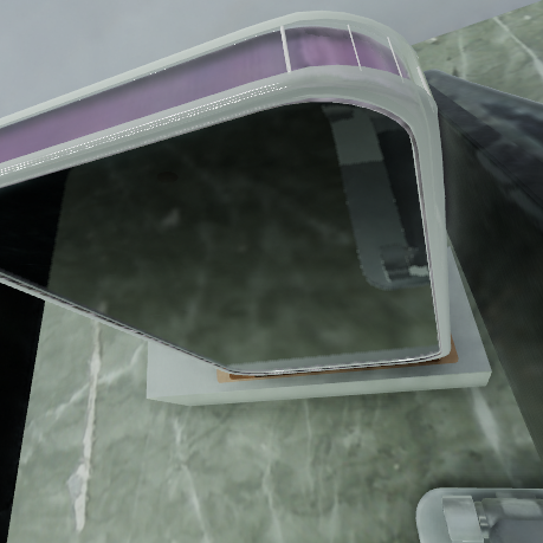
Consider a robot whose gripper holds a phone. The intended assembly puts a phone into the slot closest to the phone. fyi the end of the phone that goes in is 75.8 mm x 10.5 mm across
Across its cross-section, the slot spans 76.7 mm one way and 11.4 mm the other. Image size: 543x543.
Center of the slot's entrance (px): [324, 354]
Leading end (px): [333, 354]
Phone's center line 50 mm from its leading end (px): [298, 323]
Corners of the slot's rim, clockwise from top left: [228, 349], [431, 326], [441, 361], [229, 379]
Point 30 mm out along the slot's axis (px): [303, 339]
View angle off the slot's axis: 15 degrees
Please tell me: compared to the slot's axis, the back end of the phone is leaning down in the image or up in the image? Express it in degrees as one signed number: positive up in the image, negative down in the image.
1
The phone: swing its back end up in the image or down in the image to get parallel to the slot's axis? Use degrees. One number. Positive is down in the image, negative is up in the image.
1
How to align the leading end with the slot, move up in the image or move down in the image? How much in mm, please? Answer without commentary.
Up, 0.5 mm
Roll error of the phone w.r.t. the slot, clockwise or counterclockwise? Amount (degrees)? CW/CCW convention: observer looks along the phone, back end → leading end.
0 degrees
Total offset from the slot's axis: 3.8 mm
